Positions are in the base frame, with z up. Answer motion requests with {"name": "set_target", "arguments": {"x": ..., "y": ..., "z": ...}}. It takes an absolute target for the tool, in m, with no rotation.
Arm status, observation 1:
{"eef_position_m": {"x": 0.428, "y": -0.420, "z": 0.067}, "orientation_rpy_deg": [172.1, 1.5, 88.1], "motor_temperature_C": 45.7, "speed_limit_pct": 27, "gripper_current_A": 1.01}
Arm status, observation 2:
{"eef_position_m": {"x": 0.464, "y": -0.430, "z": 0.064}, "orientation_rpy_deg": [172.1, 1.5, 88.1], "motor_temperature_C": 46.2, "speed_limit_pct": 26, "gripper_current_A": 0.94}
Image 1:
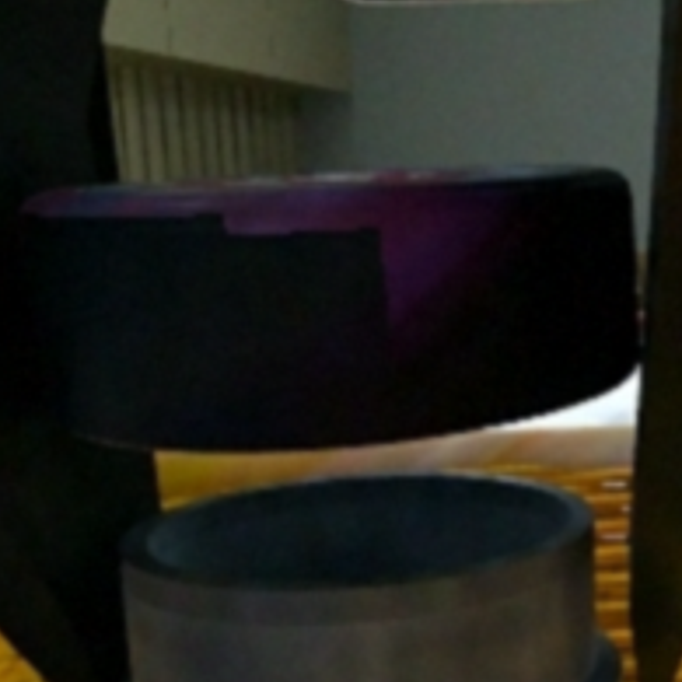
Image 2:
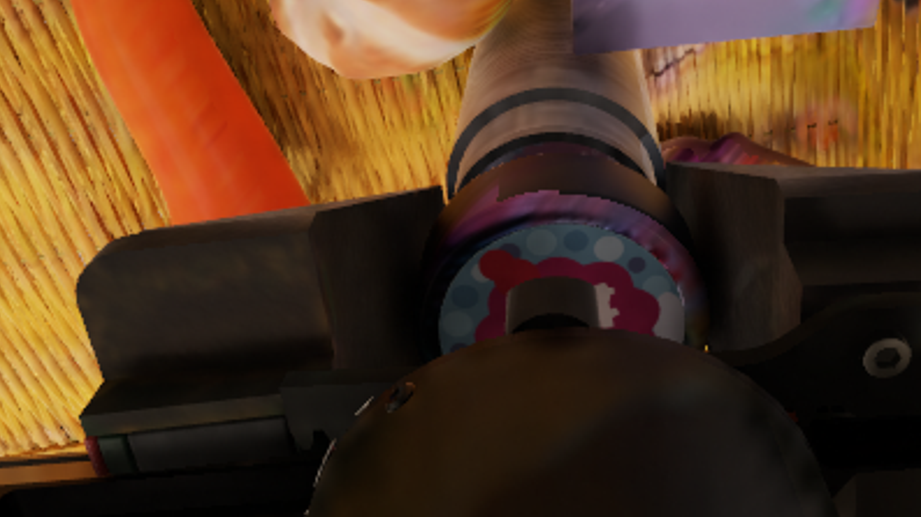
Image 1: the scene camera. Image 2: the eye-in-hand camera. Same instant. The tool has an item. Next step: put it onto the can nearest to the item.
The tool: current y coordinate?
-0.430
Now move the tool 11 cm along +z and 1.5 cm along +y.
{"name": "set_target", "arguments": {"x": 0.464, "y": -0.415, "z": 0.174}}
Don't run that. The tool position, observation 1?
{"x": 0.428, "y": -0.420, "z": 0.067}
